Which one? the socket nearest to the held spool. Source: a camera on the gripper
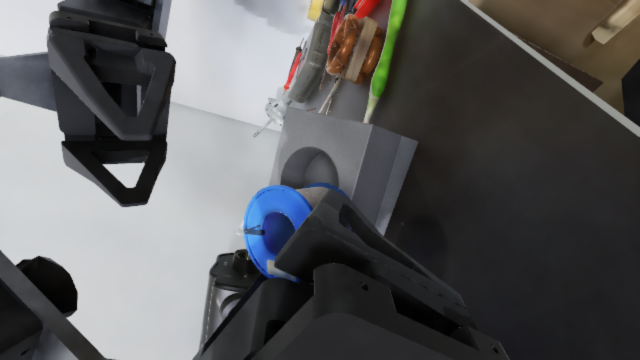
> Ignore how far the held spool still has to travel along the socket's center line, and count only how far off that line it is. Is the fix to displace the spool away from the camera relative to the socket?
Yes
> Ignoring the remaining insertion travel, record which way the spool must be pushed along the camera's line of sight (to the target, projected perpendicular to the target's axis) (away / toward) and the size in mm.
Away, 13.1 mm
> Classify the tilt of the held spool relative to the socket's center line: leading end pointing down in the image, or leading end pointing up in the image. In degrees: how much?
up, 5°
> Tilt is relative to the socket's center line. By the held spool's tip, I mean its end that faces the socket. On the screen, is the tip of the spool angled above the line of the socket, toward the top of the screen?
Yes
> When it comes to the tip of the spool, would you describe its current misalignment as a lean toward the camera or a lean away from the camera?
Away
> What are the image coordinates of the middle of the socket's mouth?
(307, 184)
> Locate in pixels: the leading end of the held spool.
(322, 220)
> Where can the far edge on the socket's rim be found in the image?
(280, 186)
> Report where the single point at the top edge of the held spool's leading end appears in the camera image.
(318, 182)
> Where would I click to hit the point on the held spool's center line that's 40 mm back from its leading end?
(279, 234)
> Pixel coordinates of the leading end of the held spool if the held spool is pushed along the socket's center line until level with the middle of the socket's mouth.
(325, 220)
